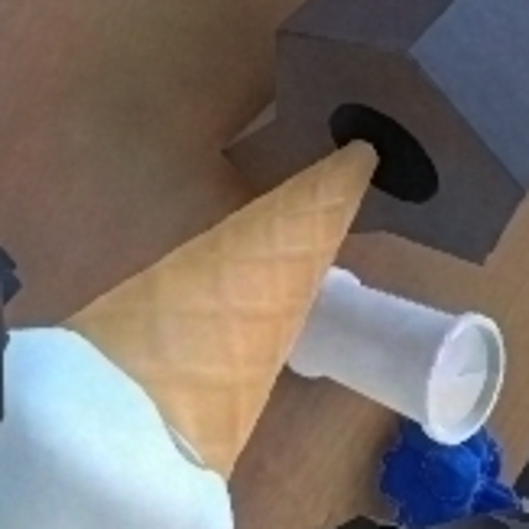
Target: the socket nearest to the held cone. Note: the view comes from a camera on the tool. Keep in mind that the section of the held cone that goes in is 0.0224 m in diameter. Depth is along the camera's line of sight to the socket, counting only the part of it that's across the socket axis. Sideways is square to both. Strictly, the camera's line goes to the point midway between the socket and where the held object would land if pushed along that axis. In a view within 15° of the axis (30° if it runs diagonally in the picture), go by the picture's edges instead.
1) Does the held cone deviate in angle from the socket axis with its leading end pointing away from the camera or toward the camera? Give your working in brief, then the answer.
If it were straight, the held cone would be seen about 61° from end-on
It's seen about 57° from end-on
Its tail end leans 61 - 57 = 4° toward the camera, so its leading end points away from the camera
=> Away

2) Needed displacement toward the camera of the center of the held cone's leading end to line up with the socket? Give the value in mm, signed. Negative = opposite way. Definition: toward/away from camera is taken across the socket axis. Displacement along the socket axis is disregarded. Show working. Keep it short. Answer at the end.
Leading end at (368,148), socket at (382,154)
Gap along the axis ≈ 3.7 mm
Pushed straight in, it lands at (381,133)
Its miss has a component of 15.7 px toward the camera
Scale that way ≈ 2.87 px/mm
Offset = 15.7 / 2.87 = 5.5 mm
=> -5.5
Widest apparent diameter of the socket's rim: 132 px
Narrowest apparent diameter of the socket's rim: 65 px
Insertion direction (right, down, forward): [0.57, -0.65, 0.51]
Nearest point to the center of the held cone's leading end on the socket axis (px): (369,169)
